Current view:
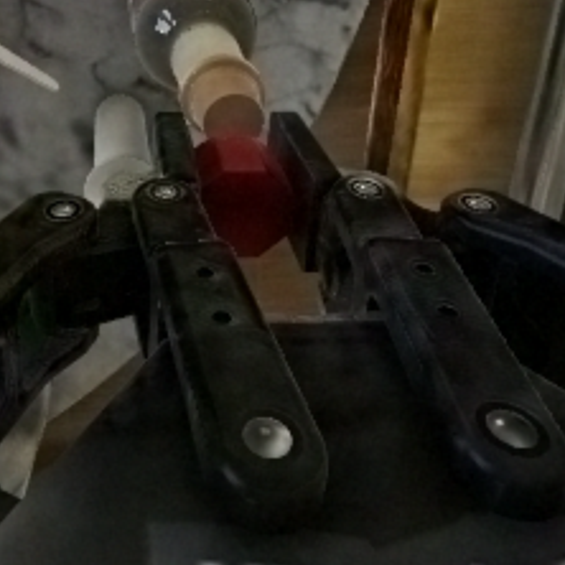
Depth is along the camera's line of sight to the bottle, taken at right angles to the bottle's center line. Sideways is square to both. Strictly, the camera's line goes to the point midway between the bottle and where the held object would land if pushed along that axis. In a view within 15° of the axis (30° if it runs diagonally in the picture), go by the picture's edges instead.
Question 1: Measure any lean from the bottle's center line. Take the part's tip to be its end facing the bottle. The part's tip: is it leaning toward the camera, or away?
toward

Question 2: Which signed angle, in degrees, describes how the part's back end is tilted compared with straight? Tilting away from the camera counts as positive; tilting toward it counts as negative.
+4.7°

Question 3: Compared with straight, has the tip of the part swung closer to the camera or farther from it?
closer

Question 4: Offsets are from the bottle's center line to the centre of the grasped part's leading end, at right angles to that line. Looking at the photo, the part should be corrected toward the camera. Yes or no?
No

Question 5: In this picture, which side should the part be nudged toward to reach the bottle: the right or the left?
It should be nudged toward the right.

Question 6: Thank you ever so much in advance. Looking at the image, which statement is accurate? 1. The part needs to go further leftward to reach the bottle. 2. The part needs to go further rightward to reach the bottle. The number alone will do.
2

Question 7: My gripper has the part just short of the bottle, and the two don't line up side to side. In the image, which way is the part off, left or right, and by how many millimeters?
Left, 6 mm
